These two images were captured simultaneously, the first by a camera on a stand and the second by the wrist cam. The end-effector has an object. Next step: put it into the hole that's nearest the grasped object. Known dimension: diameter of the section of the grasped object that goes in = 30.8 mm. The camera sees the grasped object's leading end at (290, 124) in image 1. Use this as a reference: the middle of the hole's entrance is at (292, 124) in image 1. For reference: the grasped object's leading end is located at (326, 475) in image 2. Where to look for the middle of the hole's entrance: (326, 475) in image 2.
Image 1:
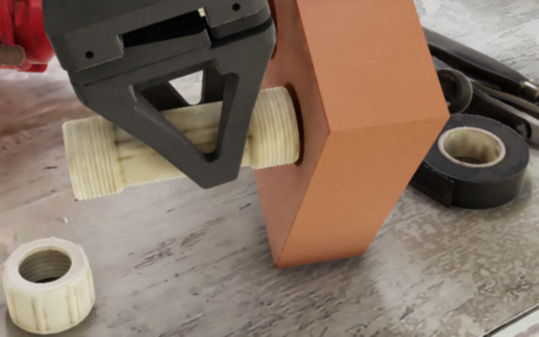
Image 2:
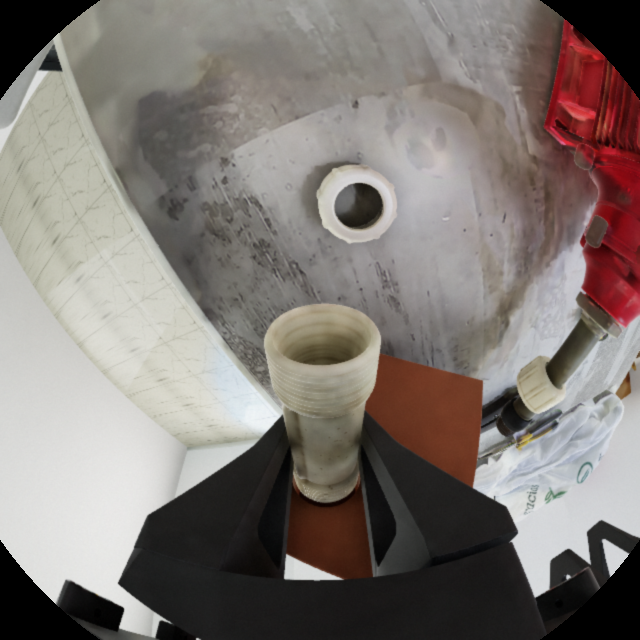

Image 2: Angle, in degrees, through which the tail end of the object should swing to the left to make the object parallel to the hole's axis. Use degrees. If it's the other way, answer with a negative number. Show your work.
Leading end at (326, 475)
50 mm back along its center line: (324, 417)
If it were straight, that would be at (323, 424)
The difference has a component of 2.3 px to the right
At about 2.9 px/mm, that's 2.3 / 2.9 = 0.8 mm
Its tail end leans asin(0.8 / 50) = 1° that way, so its leading end points to the left
Answer: 1
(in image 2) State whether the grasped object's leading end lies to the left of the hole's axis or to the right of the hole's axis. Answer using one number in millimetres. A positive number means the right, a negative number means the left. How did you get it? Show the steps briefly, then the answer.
Leading end at (326, 475), hole at (326, 475)
Gap along the axis ≈ 1.0 mm
Pushed straight in, it lands at (326, 476)
Its miss has a component of 0.2 px to the right
Scale that way ≈ 2.03 px/mm
Offset = 0.2 / 2.03 = 0.1 mm
Answer: 0.1
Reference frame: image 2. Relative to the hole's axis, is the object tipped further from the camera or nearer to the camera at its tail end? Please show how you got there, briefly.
If it were straight, the object would be seen about 21° from end-on
It's seen about 24° from end-on
Its tail end leans 24 - 21 = 3° further from the camera, so its leading end points nearer to the camera
Answer: further
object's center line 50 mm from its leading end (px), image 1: (165, 145)
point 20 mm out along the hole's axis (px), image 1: (243, 130)
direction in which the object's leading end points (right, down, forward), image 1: [0.97, -0.17, 0.15]
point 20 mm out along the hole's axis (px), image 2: (325, 460)
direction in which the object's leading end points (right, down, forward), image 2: [0.03, 0.84, 0.54]
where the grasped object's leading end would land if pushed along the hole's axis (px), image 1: (292, 123)
